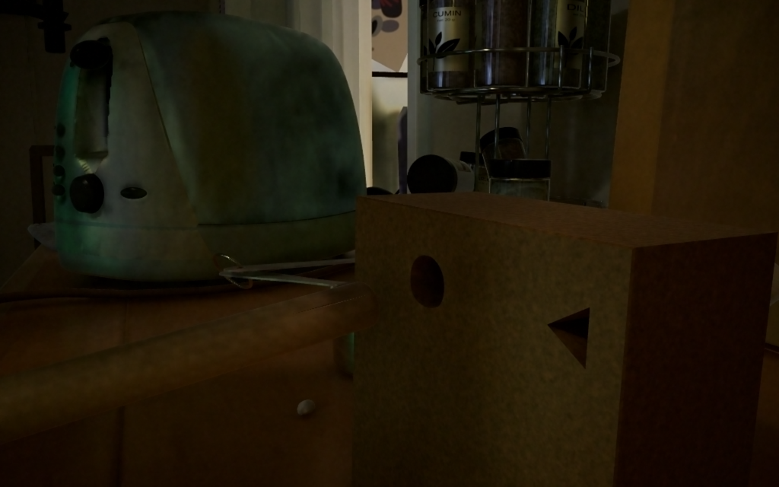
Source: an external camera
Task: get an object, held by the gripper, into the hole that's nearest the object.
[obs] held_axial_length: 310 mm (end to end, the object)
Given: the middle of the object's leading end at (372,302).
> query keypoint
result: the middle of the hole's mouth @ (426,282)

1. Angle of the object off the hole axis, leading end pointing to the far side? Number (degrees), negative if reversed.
-2
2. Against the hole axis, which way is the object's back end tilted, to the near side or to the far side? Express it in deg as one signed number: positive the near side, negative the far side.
-2
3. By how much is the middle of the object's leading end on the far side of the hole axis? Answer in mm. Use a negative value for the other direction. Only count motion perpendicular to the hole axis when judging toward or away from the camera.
0.5
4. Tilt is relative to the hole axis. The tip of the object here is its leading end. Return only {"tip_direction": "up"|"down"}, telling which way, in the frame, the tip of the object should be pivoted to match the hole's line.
{"tip_direction": "down"}
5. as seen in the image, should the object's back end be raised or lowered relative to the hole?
it should be raised.
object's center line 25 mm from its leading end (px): (267,332)
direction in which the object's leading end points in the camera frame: [0.84, -0.20, 0.50]
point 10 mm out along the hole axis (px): (390,287)
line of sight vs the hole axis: 55°
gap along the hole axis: 15.0 mm
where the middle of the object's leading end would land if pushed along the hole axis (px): (427,295)
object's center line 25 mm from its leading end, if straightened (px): (266,316)
